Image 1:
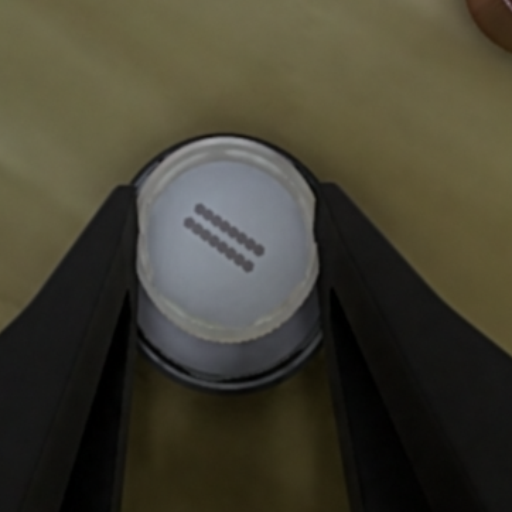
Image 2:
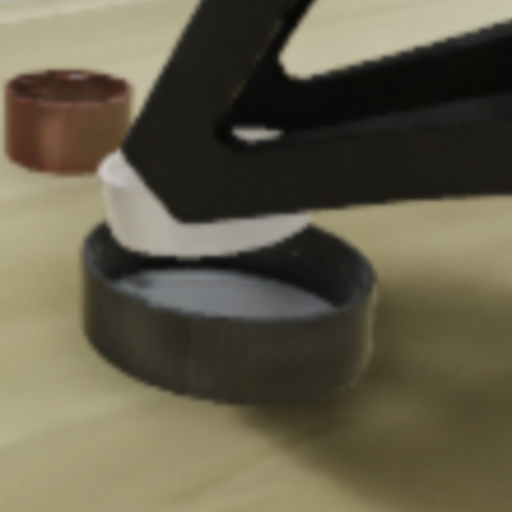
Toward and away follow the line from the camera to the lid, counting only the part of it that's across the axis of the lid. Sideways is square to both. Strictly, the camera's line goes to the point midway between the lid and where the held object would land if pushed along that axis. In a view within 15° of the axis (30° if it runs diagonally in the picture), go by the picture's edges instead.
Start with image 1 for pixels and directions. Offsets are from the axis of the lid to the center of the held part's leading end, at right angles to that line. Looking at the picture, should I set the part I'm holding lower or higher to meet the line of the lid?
lower
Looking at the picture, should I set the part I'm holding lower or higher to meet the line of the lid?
lower
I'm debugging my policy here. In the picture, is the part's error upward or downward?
Upward
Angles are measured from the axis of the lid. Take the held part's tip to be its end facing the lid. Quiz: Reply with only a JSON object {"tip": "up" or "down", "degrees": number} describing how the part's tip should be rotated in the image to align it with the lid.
{"tip": "up", "degrees": 11}
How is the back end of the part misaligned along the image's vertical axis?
Tilted up
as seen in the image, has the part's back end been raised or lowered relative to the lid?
it's been raised.
